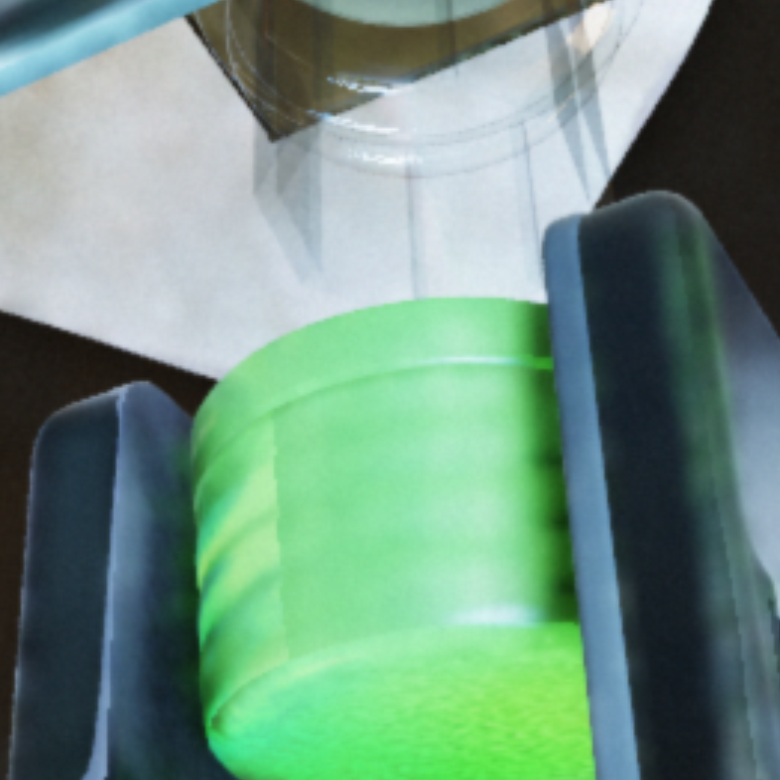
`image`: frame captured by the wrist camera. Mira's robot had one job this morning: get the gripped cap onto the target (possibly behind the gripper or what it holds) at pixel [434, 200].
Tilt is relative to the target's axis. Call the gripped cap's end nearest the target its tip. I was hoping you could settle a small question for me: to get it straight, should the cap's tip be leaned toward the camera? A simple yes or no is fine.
No
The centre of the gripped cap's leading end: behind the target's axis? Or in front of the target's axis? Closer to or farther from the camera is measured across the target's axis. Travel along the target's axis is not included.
behind
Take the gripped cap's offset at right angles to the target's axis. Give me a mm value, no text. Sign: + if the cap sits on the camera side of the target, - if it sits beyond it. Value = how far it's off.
-1.6
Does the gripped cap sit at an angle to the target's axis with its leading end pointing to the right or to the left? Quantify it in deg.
left, 1.6°
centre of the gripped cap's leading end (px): [433, 426]
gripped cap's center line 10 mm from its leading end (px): [450, 598]
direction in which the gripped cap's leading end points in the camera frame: [-0.05, -0.84, 0.54]
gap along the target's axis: 15.2 mm
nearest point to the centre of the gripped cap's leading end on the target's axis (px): [449, 406]
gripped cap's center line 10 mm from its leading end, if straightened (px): [443, 582]
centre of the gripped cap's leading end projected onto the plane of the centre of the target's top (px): [420, 221]
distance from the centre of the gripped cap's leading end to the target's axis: 1.8 mm
